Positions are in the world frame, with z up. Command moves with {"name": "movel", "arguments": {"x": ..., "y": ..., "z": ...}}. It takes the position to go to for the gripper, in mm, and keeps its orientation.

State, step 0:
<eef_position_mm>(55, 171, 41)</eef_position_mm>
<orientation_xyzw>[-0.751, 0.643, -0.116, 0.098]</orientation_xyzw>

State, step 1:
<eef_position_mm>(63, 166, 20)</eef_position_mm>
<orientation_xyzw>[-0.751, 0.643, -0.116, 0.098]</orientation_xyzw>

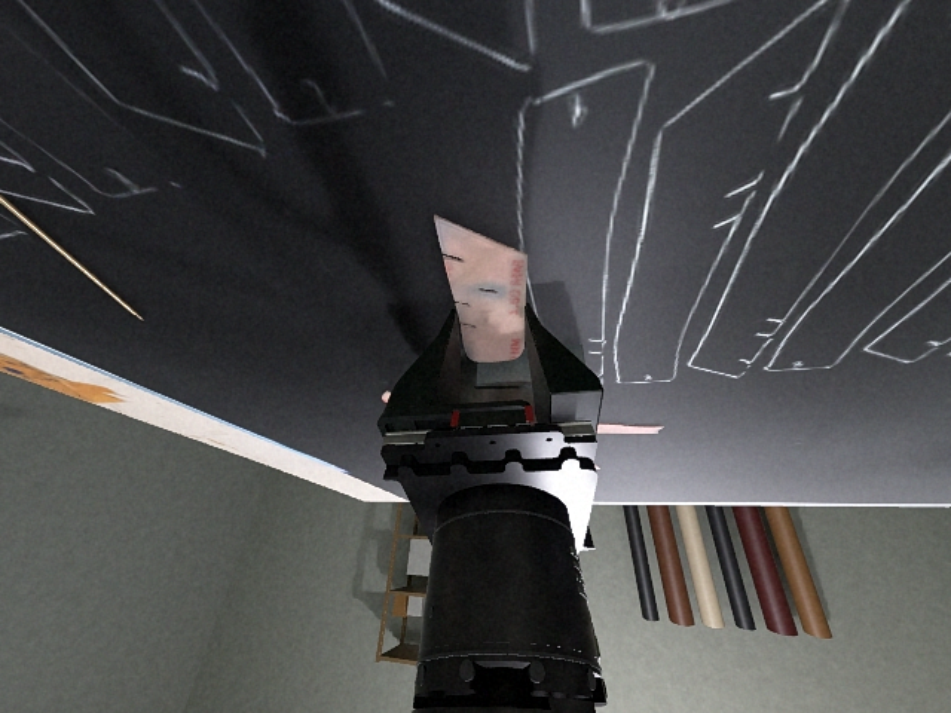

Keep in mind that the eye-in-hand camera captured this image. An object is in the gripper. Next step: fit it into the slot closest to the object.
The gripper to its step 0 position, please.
{"name": "movel", "arguments": {"x": 55, "y": 171, "z": 41}}
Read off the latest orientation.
[-0.751, 0.643, -0.116, 0.098]
